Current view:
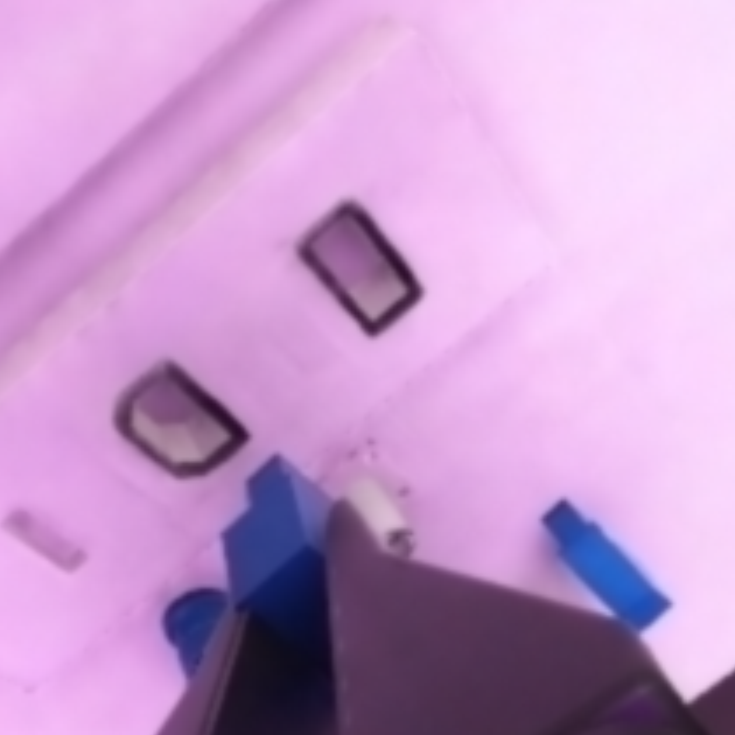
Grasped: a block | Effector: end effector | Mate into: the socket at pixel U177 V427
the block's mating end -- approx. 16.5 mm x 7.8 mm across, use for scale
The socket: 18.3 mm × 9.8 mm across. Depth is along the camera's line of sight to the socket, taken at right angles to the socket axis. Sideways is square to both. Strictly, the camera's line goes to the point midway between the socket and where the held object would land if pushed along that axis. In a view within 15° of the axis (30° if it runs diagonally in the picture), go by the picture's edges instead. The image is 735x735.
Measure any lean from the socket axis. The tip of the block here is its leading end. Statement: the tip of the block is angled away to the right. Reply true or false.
true
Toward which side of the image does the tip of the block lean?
Right
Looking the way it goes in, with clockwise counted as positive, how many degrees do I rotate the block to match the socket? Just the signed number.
+6
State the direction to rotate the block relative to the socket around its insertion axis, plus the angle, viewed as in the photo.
clockwise, 6°
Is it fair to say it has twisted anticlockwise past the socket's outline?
Yes
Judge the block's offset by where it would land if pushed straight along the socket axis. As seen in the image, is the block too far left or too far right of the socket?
Too far right
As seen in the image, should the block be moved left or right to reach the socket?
Left
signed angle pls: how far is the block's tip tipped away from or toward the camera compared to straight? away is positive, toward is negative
+12°
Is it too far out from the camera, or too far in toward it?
Too far in toward the camera, 1.8 mm.
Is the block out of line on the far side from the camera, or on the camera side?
On the camera side, 1.8 mm.
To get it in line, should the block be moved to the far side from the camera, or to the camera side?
To the far side from the camera, 1.8 mm.
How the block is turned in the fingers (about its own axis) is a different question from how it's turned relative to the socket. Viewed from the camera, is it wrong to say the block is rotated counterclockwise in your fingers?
No
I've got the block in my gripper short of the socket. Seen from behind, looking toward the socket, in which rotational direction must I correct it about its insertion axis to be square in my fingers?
Clockwise
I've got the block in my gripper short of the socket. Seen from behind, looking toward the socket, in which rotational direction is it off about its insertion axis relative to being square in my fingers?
Counter-clockwise
